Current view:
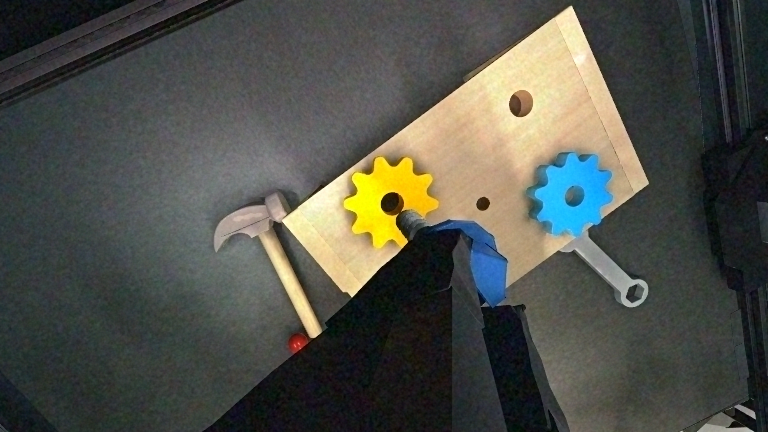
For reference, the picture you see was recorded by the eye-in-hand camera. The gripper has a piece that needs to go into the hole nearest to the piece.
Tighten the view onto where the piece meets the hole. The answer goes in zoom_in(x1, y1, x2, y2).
zoom_in(350, 170, 450, 270)
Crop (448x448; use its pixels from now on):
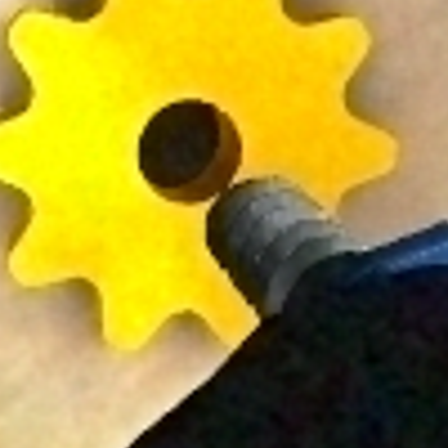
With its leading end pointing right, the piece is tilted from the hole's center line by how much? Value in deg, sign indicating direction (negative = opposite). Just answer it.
-7.1
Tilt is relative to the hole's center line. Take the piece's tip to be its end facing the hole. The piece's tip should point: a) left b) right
b
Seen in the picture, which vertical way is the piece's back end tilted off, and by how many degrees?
Down, 8.8°
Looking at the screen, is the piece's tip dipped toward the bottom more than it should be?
No
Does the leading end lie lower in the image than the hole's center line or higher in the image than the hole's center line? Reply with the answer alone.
lower
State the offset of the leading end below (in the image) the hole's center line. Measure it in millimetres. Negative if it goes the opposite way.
2.8
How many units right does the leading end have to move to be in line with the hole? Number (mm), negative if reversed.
-1.8
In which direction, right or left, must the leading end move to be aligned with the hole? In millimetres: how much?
left, 1.8 mm
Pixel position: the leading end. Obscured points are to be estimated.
x=251, y=224
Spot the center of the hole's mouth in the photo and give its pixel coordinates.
x=189, y=152
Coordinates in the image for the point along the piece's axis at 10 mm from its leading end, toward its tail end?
x=284, y=261
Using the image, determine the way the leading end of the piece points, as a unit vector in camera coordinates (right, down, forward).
[-0.25, -0.35, 0.90]
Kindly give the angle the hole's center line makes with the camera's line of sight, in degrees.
13.4°
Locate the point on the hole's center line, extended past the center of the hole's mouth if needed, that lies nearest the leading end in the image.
x=235, y=198
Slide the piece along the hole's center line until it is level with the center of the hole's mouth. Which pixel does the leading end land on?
x=203, y=174
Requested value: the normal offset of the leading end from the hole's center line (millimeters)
3.4 mm
